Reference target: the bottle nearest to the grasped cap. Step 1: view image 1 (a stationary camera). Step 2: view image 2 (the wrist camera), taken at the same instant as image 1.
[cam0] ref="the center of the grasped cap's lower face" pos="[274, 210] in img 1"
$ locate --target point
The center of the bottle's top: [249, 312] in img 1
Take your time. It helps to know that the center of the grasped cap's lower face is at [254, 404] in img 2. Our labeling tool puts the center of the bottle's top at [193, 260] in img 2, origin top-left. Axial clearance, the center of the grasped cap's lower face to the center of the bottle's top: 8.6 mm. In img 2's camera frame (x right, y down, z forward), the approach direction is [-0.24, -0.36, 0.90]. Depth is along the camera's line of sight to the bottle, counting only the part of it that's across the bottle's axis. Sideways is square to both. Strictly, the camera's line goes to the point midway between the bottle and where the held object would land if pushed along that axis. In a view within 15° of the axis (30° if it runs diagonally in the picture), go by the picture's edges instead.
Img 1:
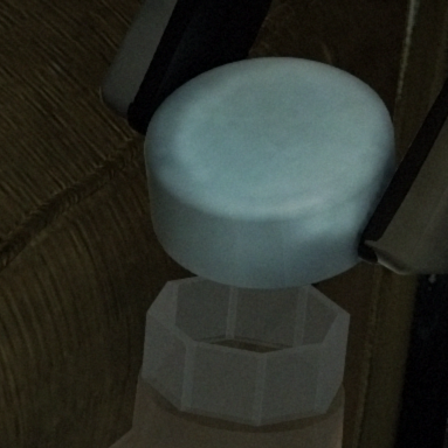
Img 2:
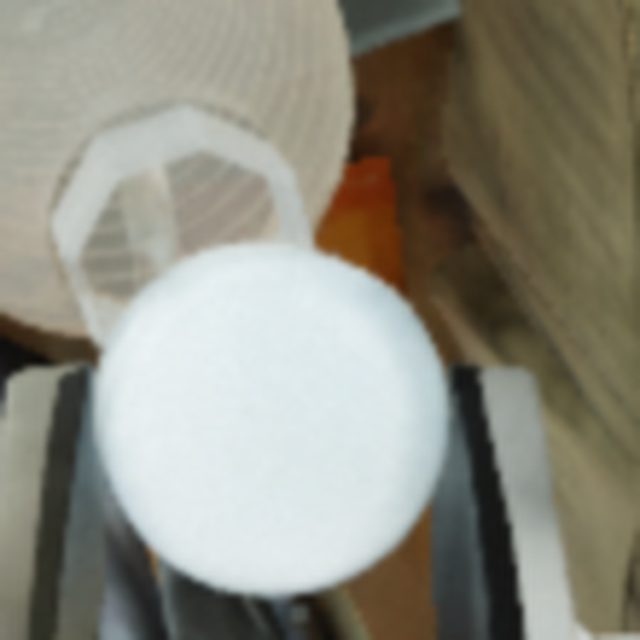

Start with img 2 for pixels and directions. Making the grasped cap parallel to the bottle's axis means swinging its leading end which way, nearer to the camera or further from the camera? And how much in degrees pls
nearer, 18.1 deg
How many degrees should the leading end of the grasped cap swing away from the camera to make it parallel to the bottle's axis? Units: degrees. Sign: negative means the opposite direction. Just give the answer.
-18.1
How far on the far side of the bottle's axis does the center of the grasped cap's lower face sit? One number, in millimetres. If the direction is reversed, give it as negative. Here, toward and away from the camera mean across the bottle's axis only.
11.8
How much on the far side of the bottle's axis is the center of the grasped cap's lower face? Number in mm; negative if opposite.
11.8
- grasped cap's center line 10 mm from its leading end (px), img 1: [268, 146]
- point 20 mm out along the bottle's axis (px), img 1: [265, 159]
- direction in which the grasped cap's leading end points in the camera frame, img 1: [0.11, 0.71, 0.70]
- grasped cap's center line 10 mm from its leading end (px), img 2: [279, 424]
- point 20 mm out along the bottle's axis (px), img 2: [240, 360]
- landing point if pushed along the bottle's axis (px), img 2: [233, 360]
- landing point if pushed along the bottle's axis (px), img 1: [267, 273]
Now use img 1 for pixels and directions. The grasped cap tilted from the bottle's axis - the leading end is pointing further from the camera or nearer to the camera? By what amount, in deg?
further, 17.4 deg
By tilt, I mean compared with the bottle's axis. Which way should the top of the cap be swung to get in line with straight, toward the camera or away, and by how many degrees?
Away from the camera, 17.4°
